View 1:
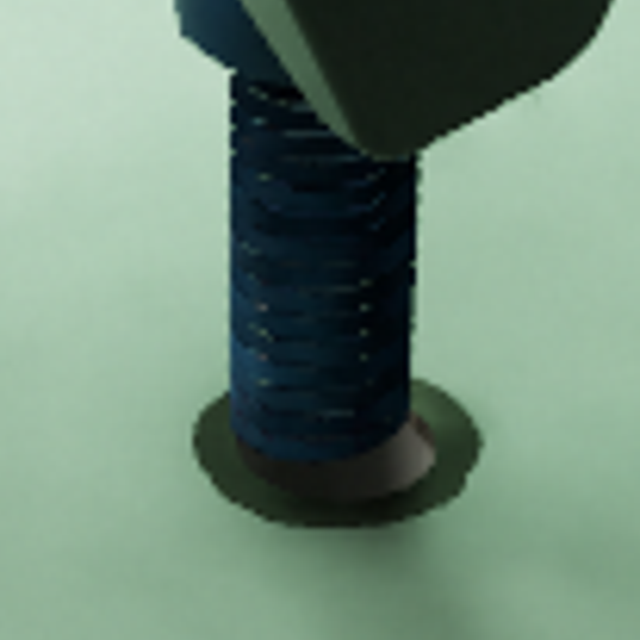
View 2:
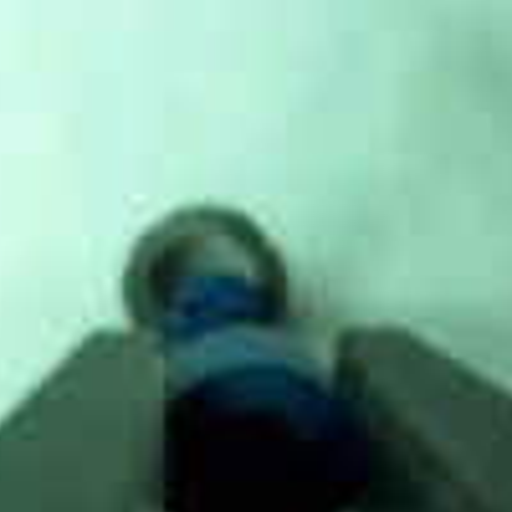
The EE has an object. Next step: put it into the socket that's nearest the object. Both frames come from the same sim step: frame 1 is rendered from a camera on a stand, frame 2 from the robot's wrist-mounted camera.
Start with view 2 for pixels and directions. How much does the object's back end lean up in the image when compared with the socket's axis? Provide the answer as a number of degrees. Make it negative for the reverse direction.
-4
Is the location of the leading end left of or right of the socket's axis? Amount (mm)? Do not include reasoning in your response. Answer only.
right, 1.0 mm
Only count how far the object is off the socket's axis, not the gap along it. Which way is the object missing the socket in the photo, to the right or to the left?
It's missing it to the right.
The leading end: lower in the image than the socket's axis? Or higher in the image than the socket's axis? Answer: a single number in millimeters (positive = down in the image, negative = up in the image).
1.7
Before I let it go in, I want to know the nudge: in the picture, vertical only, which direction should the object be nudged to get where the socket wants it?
Up
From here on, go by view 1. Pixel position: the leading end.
[319, 411]
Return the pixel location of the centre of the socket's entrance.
[335, 443]
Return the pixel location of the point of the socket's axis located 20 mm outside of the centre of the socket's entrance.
[367, 37]
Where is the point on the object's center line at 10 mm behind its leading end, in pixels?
[323, 217]
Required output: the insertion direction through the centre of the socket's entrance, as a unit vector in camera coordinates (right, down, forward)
[0.03, 0.73, 0.68]
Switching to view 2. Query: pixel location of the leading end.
[219, 321]
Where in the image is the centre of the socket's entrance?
[204, 290]
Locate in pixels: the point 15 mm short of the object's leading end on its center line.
[236, 390]
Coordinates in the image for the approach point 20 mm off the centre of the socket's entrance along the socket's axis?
[220, 359]
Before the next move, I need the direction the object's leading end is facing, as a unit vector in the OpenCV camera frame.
[-0.02, -0.09, 1.00]
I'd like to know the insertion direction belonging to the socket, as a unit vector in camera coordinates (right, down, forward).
[0.00, -0.03, 1.00]
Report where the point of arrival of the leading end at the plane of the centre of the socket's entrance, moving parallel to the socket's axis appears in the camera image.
[217, 312]
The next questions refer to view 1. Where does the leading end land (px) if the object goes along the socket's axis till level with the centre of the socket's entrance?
[314, 465]
